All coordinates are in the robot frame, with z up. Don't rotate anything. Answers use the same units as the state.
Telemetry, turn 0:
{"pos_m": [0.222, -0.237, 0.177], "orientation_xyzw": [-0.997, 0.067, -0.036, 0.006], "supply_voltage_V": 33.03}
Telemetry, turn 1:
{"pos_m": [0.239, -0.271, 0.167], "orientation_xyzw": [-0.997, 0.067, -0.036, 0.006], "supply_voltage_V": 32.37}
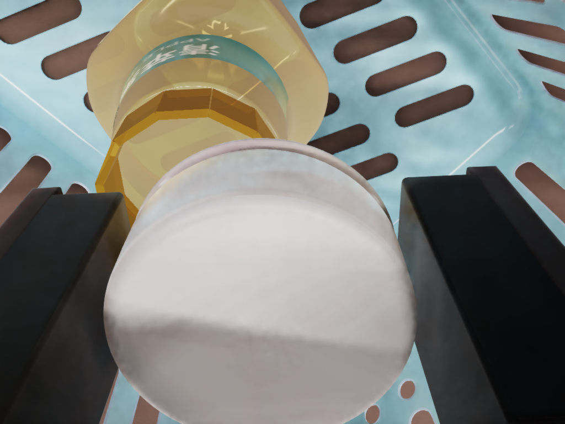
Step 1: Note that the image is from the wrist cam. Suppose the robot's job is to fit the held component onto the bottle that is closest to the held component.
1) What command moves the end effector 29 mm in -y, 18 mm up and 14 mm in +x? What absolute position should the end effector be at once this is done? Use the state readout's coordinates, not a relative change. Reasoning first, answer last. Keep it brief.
Now at [0.239, -0.271, 0.167]
Move by [0.014, -0.029, 0.018]
x: 0.239 + 0.014 = 0.253
y: -0.271 - 0.029 = -0.300
z: 0.167 + 0.018 = 0.185
=> [0.253, -0.300, 0.185]
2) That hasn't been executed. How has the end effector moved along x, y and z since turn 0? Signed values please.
[0.017, -0.034, -0.010]
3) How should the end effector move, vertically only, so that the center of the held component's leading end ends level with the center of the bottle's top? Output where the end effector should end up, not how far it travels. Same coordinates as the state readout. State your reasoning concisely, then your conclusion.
Now at [0.239, -0.271, 0.167]
Move by [0.000, 0.000, -0.017]
x: 0.239 + 0.000 = 0.239
y: -0.271 + 0.000 = -0.271
z: 0.167 - 0.017 = 0.150
=> [0.239, -0.271, 0.150]
